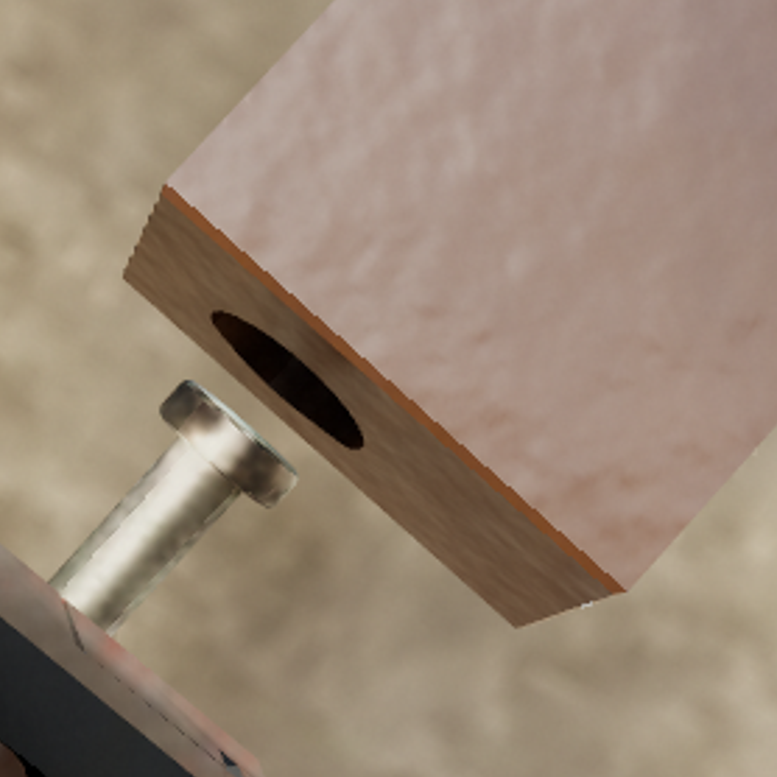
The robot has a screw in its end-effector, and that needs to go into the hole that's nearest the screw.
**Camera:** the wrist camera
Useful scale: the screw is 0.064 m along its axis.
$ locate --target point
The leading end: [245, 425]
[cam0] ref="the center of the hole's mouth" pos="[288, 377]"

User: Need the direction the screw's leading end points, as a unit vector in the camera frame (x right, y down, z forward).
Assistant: [0.65, -0.74, -0.17]

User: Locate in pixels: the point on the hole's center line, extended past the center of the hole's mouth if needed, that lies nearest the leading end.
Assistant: [245, 425]

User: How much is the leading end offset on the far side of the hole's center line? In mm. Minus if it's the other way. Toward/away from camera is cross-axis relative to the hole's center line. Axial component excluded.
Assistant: 0

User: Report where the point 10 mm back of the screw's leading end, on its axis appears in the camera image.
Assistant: [138, 543]

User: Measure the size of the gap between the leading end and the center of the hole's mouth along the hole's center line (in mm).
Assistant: 4 mm

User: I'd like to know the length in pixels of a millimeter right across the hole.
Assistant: 16.0

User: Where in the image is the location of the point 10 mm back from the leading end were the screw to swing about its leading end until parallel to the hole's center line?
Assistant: [138, 542]

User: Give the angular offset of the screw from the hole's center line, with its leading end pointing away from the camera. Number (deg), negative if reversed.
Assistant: -15

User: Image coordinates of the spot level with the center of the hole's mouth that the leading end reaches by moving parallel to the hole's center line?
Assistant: [289, 377]
